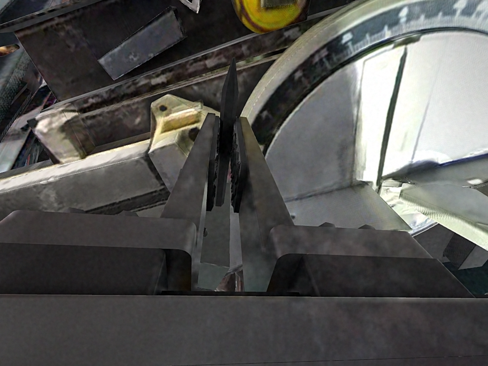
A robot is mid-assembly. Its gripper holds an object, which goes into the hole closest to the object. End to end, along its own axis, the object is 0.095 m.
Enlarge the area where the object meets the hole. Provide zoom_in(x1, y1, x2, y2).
zoom_in(170, 160, 270, 260)
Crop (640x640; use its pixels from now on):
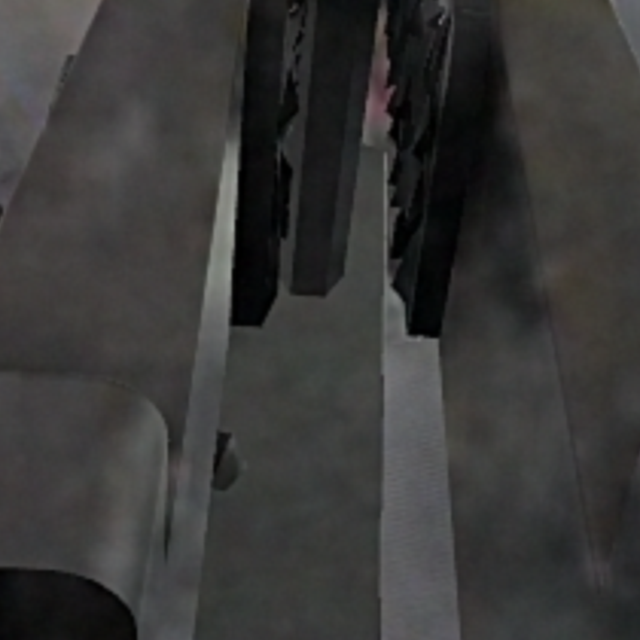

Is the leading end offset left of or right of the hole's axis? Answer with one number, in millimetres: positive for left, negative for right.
-1.6

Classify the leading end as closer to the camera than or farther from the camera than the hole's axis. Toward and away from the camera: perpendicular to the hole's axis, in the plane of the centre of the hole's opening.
farther

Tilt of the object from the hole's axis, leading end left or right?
right

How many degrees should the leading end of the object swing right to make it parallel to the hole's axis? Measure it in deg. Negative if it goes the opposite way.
-12.2

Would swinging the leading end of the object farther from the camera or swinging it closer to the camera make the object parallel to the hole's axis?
closer
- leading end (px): [309, 274]
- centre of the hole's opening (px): [209, 457]
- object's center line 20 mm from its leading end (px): [322, 151]
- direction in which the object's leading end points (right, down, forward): [-0.15, 0.70, 0.69]

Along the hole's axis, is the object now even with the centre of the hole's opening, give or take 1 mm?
no
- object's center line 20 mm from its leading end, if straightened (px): [370, 143]
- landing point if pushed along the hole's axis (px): [227, 448]
